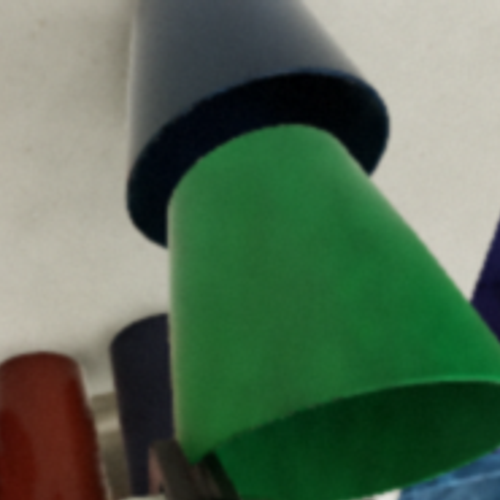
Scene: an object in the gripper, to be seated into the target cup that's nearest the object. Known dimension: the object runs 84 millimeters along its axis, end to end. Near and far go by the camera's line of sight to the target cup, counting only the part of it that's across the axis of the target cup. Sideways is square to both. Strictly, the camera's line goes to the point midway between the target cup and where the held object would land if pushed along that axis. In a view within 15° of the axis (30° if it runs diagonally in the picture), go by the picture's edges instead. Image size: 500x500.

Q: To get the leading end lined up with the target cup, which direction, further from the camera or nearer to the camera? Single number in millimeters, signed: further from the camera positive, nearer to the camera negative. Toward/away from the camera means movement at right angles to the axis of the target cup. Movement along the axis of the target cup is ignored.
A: 11

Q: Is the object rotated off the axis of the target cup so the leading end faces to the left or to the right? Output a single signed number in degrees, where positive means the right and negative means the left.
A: -2

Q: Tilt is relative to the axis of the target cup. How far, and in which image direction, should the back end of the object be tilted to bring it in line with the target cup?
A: 2° to the left

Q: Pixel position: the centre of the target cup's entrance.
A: (252, 178)

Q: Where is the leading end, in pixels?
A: (254, 195)

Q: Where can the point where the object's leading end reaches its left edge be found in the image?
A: (169, 229)

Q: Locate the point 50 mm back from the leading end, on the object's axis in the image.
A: (304, 339)

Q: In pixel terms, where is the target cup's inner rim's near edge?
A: (225, 89)

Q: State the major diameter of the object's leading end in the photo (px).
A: 192 px

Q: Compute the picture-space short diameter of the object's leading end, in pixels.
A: 112 px

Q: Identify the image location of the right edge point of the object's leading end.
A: (347, 158)

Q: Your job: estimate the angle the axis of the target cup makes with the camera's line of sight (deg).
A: 50 degrees

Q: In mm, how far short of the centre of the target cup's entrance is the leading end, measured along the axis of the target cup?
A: 16 mm

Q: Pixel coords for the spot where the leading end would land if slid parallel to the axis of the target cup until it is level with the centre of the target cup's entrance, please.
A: (242, 156)

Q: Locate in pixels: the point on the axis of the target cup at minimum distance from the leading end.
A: (263, 216)
